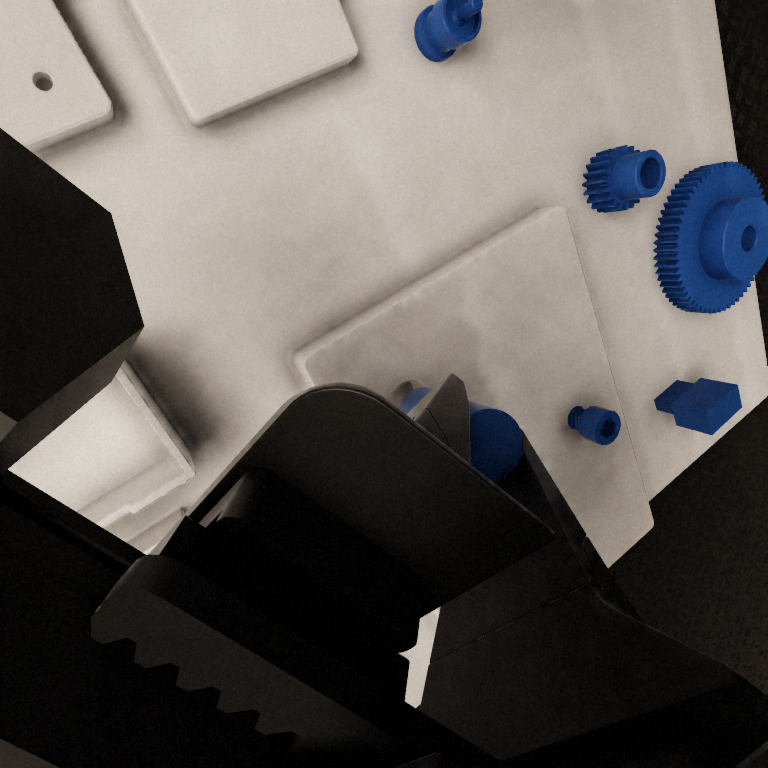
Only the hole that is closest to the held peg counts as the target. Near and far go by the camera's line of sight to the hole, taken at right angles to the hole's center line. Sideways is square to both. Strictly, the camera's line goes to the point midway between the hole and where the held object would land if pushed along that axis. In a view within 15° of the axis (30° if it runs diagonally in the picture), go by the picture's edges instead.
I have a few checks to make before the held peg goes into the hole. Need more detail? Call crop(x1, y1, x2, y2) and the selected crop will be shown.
crop(290, 280, 590, 580)
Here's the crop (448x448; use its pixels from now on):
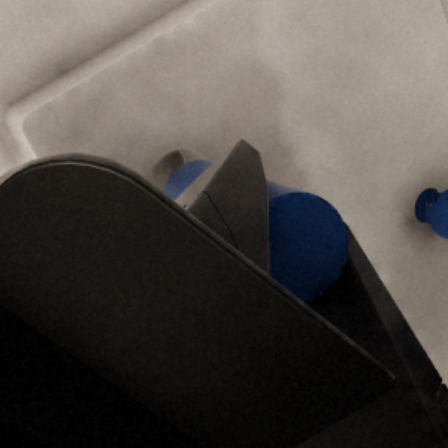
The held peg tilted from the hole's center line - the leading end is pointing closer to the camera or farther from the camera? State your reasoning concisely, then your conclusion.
If it were straight, the held peg would be seen about 34° from end-on
It's seen about 18° from end-on
Its back end leans 34 - 18 = 16° closer to the camera, so its leading end points farther from the camera
So: Farther
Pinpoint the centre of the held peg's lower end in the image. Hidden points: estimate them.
(199,198)
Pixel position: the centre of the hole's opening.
(181,188)
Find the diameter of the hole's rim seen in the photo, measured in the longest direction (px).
79 px
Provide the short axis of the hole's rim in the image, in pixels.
67 px
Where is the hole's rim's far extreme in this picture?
(211,203)
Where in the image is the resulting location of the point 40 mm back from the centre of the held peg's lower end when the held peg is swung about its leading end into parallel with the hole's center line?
(326,259)
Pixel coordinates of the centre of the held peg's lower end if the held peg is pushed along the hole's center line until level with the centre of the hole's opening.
(181,190)
